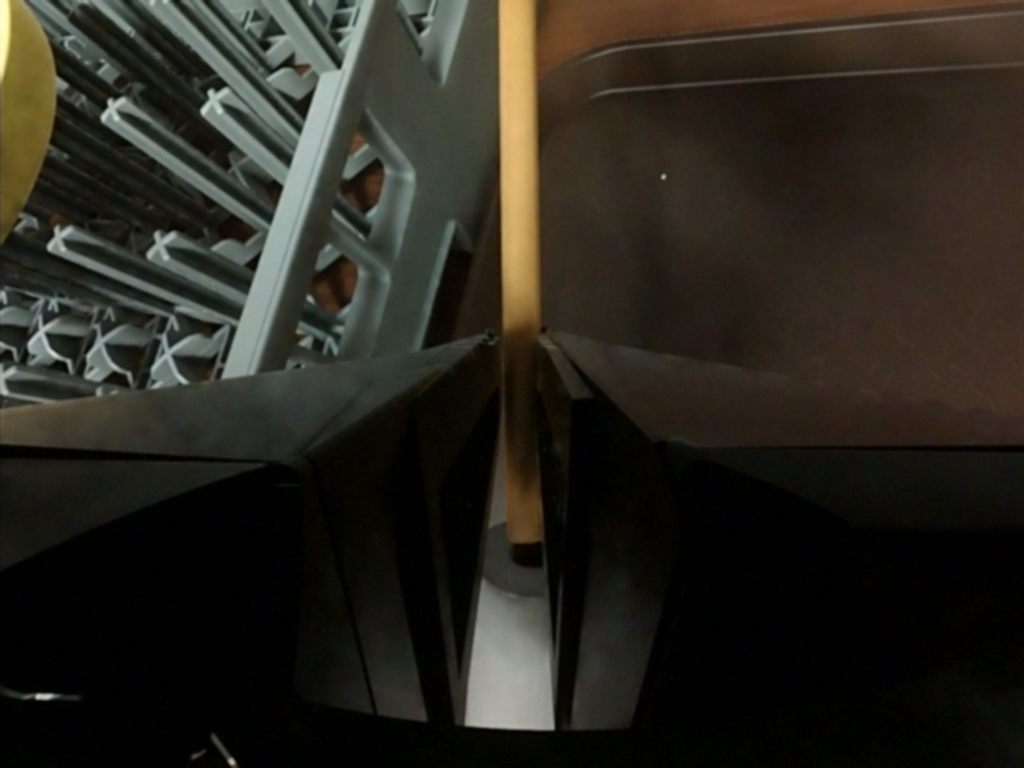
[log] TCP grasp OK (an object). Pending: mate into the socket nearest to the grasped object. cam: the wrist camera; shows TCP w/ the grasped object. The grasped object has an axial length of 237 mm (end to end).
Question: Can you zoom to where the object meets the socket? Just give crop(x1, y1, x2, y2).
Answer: crop(330, 390, 620, 680)
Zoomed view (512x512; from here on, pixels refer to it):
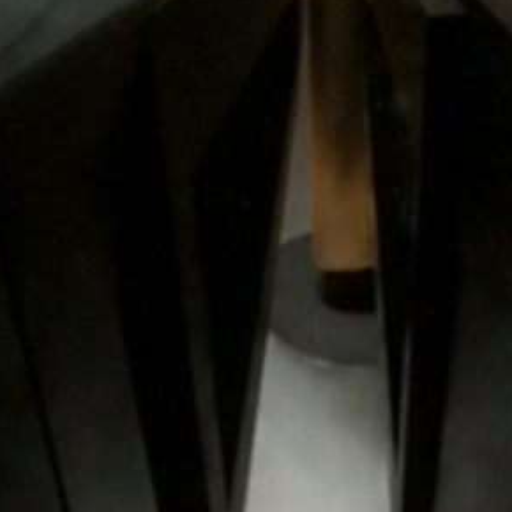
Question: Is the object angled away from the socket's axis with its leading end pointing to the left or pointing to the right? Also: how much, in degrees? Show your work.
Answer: Leading end at (343, 263)
20 mm back along its center line: (341, 88)
If it were straight, that would be at (353, 104)
The difference has a component of 13.7 px to the left
At about 9.01 px/mm, that's 13.7 / 9.01 = 1.5 mm
Its tail end leans asin(1.5 / 20) = 4° that way, so its leading end points to the right
=> 4° right
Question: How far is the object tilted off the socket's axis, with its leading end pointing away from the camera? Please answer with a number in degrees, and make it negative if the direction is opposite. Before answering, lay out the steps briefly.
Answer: If it were straight, the object would be seen about 54° from end-on
It's seen about 73° from end-on
Its tail end leans 73 - 54 = 19° further from the camera, so its leading end points nearer to the camera
=> -19
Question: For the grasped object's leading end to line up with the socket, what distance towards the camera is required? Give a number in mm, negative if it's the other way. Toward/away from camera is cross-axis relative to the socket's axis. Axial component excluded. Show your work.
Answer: Leading end at (343, 263), socket at (356, 288)
Gap along the axis ≈ 10.2 mm
Pushed straight in, it lands at (339, 337)
Its miss has a component of 49.7 px nearer to the camera
Scale that way ≈ 5.49 px/mm
Offset = 49.7 / 5.49 = 9.1 mm
=> -9.1
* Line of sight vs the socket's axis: 52°
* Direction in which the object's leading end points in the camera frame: [0.01, 1.00, -0.03]
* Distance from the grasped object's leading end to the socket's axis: 9.2 mm
